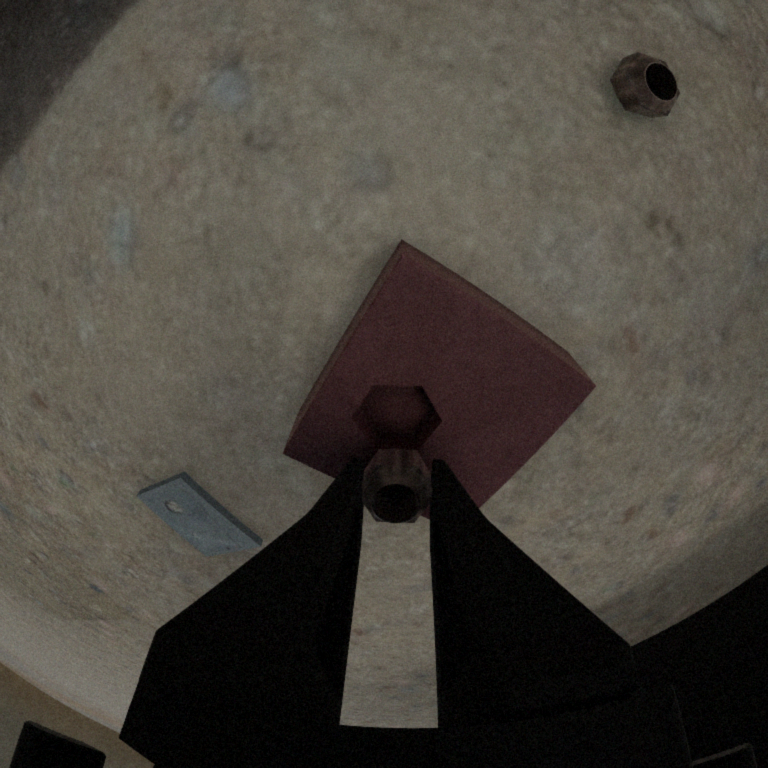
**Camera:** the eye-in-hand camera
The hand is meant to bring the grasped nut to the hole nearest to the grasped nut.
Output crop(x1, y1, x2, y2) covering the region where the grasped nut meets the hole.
crop(290, 330, 520, 560)
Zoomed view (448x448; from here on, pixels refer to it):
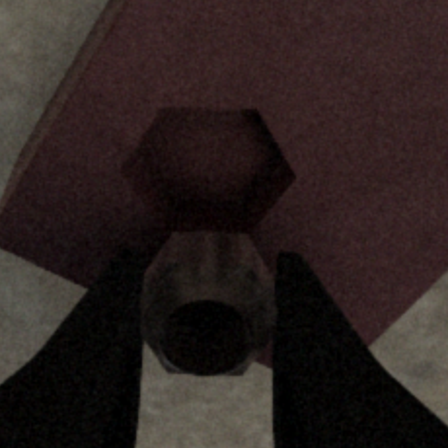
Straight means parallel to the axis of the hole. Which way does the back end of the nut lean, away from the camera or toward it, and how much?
Toward the camera, 12 degrees.
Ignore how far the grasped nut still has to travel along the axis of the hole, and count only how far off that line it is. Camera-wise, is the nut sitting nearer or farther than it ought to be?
farther
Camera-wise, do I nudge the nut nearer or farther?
nearer
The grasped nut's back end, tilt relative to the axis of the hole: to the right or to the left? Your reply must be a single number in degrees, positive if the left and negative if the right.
0
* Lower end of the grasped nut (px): (208, 283)
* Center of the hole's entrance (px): (208, 174)
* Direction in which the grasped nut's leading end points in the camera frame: [0.04, -0.29, 0.96]
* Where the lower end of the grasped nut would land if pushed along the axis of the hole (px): (208, 248)
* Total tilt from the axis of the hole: 12°
